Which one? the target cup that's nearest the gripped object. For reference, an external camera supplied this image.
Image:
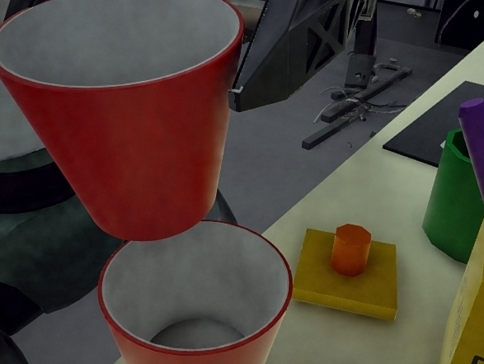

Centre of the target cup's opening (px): [197, 275]
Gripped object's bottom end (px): [154, 195]
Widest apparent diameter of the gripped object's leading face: 129 px
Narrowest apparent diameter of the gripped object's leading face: 84 px
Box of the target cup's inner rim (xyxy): [104, 222, 286, 348]
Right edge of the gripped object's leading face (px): [216, 188]
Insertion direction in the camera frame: [-0.07, 0.87, 0.49]
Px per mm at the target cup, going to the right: 3.6
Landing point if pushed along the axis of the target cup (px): [156, 246]
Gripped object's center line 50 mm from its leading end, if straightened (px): [144, 14]

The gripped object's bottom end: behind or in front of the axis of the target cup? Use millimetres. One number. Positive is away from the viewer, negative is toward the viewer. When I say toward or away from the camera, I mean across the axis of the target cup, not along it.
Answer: 13.7

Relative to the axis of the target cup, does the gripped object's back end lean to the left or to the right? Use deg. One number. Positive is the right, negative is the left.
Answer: -6

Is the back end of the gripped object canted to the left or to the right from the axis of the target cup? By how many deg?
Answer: Left, 6°

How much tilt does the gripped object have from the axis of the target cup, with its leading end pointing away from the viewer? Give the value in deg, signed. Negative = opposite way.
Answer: 9

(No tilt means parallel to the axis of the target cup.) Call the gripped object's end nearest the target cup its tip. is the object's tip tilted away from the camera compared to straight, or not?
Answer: yes
